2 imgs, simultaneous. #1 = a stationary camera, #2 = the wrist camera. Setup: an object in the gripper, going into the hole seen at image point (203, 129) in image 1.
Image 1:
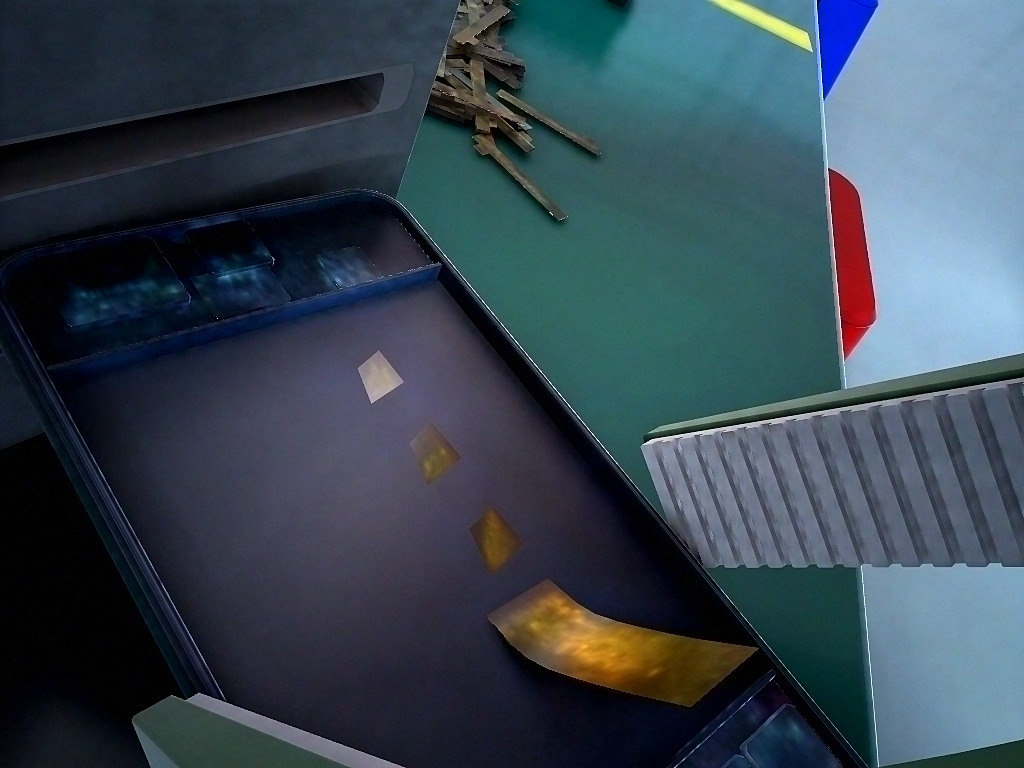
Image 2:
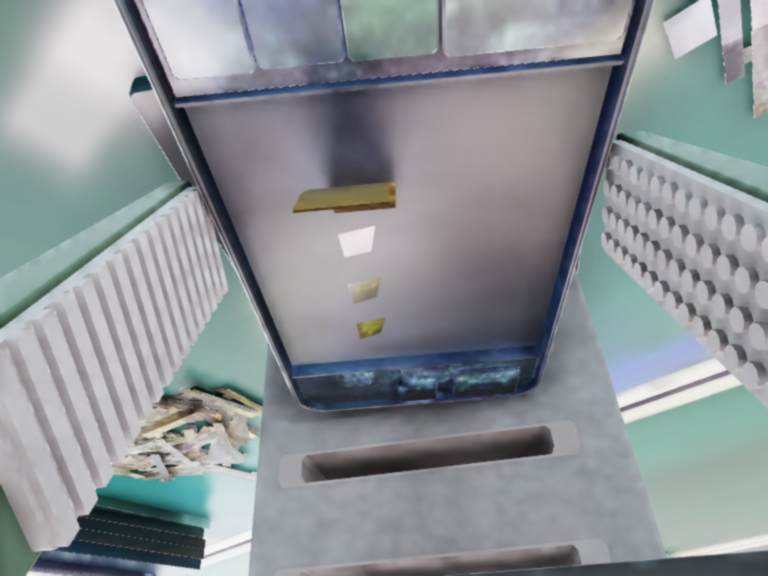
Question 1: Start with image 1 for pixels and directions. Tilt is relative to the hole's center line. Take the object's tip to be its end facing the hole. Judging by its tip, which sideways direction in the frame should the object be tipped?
Left
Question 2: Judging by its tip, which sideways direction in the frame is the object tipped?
Right
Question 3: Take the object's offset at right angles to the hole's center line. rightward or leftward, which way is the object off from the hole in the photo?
leftward
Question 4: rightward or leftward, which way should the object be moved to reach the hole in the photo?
rightward
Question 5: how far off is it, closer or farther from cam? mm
farther, 14.4 mm
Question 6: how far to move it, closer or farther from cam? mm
closer, 14.4 mm
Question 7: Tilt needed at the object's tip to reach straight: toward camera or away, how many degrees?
Toward, 4°
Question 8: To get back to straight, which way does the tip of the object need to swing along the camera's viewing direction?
Toward the camera
